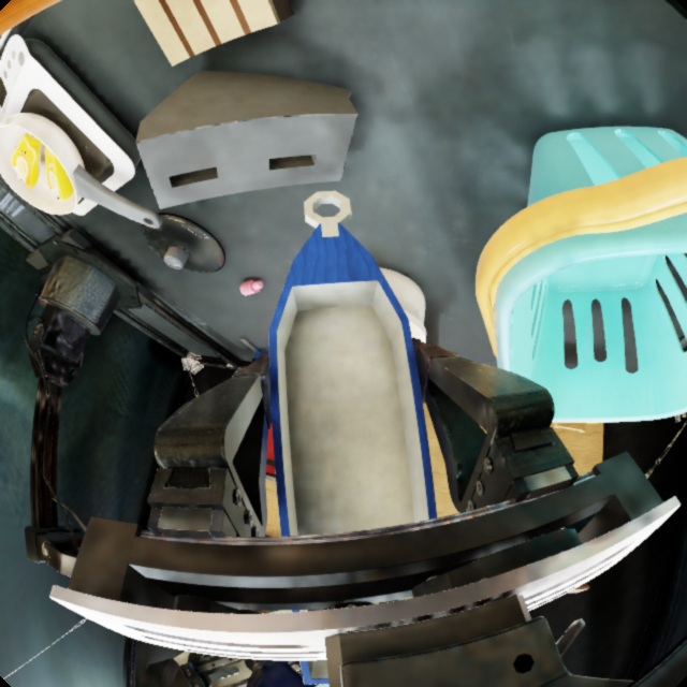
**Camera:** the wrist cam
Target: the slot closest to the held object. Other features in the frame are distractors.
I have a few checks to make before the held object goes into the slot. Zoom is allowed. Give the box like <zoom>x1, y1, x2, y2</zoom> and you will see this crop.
<zoom>210, 150, 430, 370</zoom>
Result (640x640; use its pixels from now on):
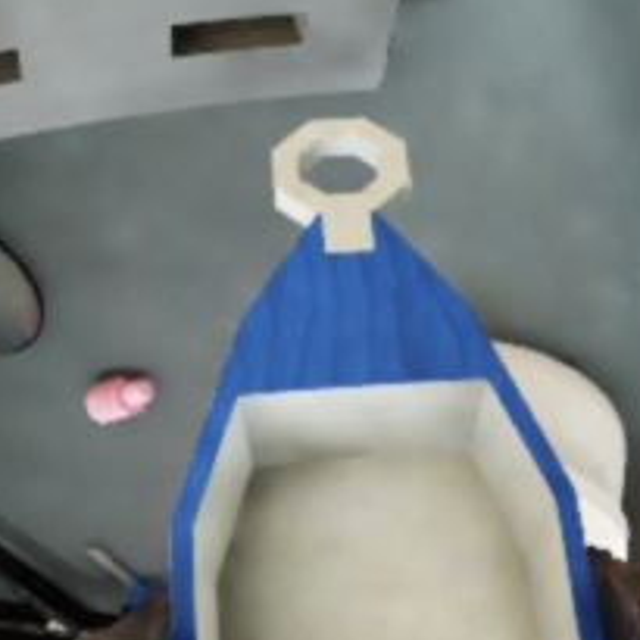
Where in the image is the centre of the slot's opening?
(239, 34)
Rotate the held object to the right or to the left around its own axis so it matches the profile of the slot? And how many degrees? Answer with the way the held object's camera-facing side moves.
Right, 8°
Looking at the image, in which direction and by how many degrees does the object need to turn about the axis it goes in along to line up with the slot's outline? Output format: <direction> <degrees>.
clockwise 8
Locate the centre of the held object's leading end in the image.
(336, 129)
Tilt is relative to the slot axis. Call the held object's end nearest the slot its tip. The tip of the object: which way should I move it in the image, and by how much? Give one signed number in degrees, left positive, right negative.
10°
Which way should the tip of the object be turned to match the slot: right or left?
Left
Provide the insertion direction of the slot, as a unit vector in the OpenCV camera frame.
[-0.28, -0.92, 0.26]
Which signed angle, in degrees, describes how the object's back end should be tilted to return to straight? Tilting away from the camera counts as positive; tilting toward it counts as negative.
+6°
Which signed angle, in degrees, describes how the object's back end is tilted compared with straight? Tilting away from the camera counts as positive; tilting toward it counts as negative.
-6°
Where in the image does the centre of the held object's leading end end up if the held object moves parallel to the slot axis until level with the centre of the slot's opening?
(306, 47)
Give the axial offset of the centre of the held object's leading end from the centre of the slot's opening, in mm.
25.3 mm
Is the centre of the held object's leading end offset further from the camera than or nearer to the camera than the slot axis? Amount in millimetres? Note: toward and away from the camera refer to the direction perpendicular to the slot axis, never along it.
Further, 9.8 mm
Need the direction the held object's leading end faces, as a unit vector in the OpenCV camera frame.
[-0.10, -0.93, 0.34]
